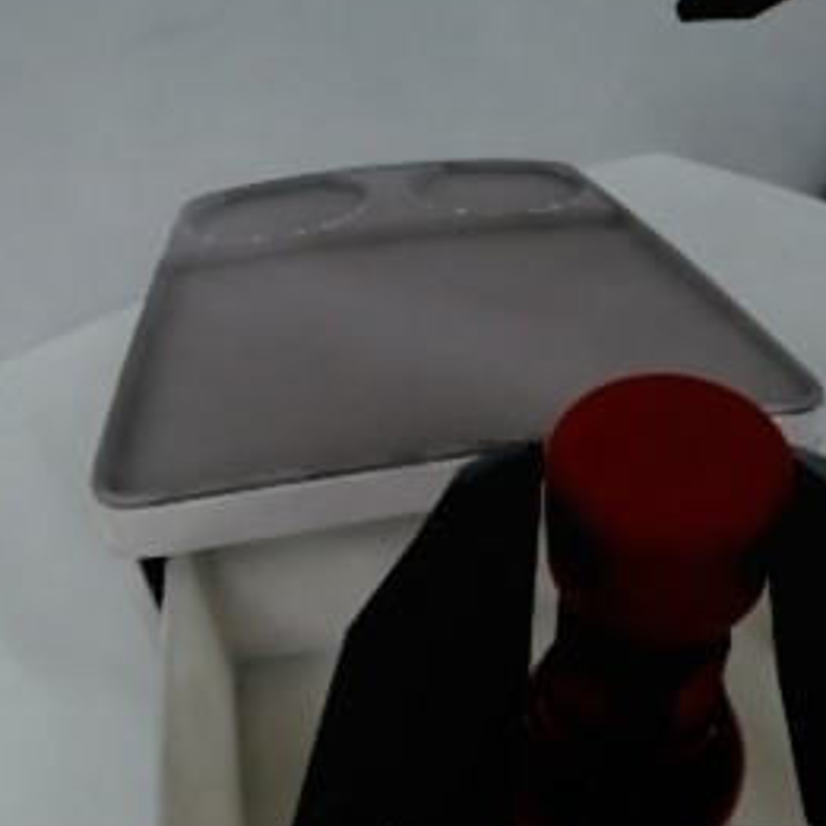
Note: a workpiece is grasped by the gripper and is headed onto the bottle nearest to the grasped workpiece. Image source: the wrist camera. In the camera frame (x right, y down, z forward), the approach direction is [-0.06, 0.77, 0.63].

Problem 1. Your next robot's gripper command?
Tilt the workpiece's tail end 11° away from the viewer, pivoting on its bottom. Shift the workpiece 6.1 mm toward the viewer. Then push it straight on.
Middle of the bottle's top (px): (644, 611)
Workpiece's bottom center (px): (658, 551)
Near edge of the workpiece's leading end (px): (643, 646)
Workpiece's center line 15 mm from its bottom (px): (669, 476)
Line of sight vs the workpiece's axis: 38°
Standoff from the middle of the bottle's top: 5.7 mm
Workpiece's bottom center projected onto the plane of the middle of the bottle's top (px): (653, 581)
